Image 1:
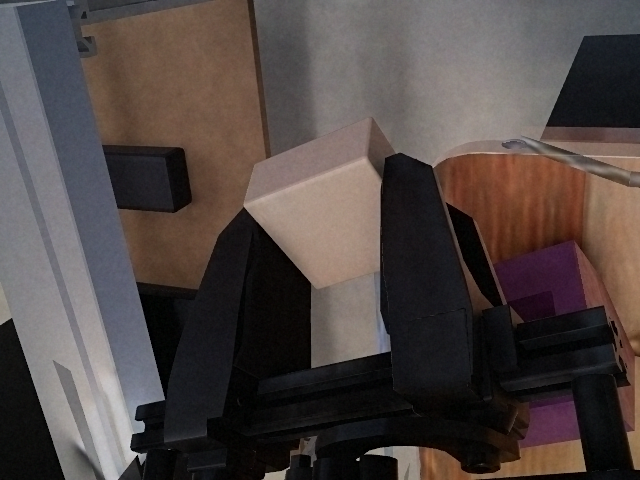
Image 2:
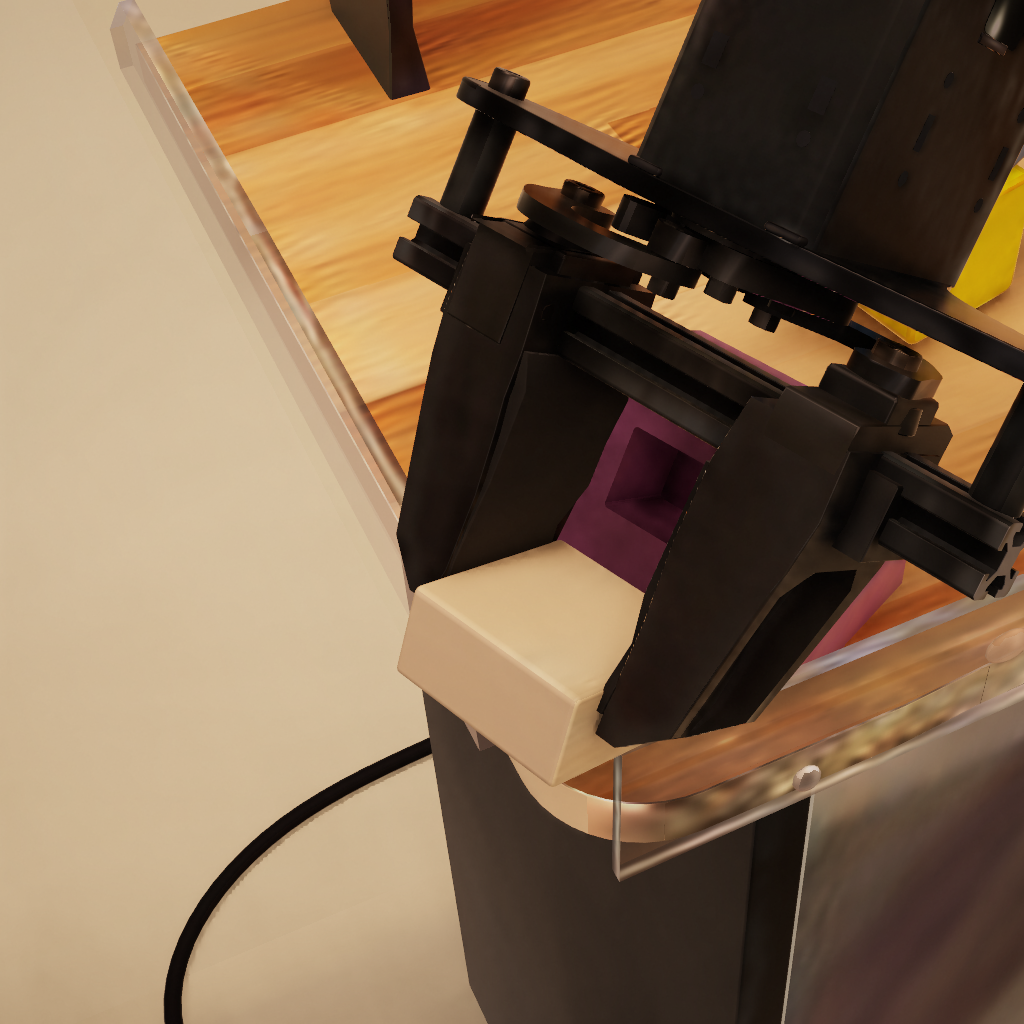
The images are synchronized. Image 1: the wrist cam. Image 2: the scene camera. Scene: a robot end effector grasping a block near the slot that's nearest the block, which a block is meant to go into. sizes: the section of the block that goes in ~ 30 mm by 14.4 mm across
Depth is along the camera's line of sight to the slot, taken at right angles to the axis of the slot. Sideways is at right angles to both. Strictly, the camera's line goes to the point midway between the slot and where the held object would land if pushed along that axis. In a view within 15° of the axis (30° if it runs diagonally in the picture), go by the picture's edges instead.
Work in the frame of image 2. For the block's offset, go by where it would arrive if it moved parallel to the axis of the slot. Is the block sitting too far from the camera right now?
No
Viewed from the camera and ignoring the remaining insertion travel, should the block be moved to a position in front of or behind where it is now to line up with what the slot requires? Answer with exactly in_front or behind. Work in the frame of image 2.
behind
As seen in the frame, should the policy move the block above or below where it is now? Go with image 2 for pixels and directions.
Above
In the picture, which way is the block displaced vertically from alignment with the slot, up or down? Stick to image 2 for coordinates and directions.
Down
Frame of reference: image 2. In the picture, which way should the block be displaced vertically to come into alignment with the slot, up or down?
Up
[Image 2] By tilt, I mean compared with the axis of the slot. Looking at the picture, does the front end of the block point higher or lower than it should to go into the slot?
higher
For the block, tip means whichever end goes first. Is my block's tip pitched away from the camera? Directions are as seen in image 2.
No.
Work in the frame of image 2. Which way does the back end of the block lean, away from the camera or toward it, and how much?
Away from the camera, 8.1 degrees.
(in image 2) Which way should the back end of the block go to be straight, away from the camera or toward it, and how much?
Toward the camera, 8.1 degrees.
